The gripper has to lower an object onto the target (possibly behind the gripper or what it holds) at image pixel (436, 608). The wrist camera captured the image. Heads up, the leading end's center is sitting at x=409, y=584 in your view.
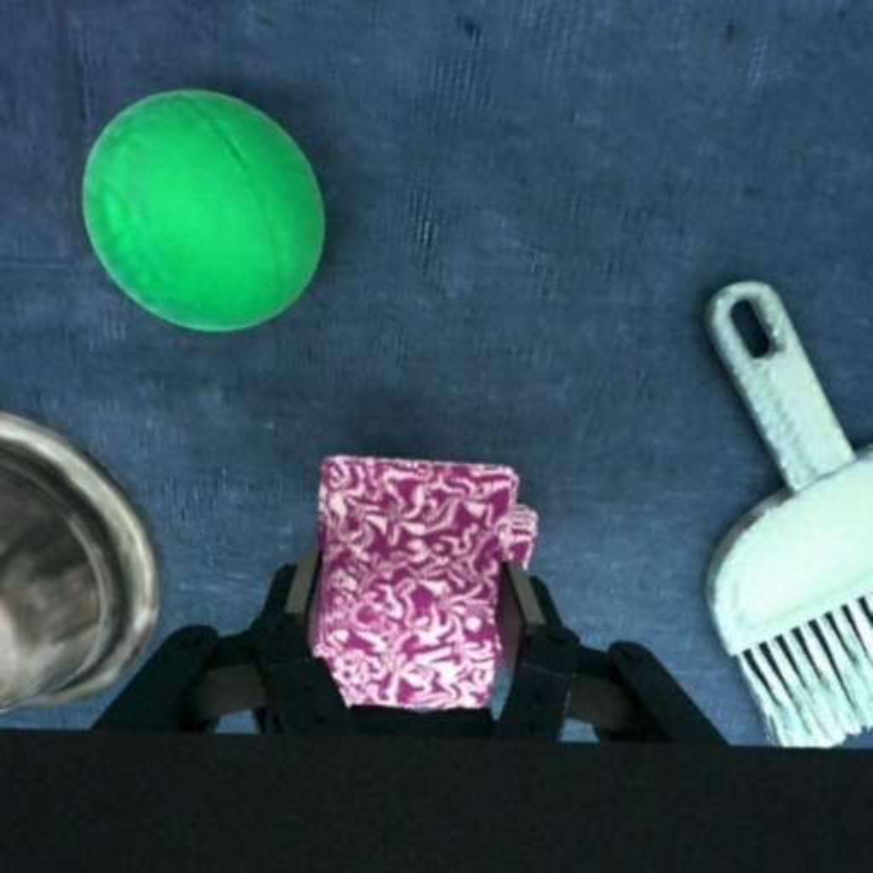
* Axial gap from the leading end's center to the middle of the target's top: 28.6 mm
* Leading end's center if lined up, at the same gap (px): x=433, y=655
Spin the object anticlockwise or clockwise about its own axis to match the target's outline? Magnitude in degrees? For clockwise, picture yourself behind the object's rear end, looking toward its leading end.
Clockwise, 7 deg
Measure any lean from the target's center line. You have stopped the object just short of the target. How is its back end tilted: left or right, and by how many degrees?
Right, 6°
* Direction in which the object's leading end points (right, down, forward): [-0.08, -0.29, 0.95]
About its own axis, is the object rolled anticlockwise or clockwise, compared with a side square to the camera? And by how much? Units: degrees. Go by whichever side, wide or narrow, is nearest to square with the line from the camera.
Clockwise, 8 deg
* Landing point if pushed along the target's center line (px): x=415, y=543
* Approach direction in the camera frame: [0.03, -0.30, 0.95]
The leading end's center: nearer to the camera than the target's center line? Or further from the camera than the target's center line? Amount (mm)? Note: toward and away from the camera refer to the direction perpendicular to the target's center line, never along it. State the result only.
Nearer, 27.2 mm
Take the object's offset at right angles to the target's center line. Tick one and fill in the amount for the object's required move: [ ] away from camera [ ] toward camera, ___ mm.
Away from camera, 27.2 mm
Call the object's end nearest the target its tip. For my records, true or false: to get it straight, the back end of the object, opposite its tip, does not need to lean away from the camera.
False
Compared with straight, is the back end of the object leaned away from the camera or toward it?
Toward the camera
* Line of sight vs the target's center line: 33 deg
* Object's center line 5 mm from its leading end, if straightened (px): x=408, y=592
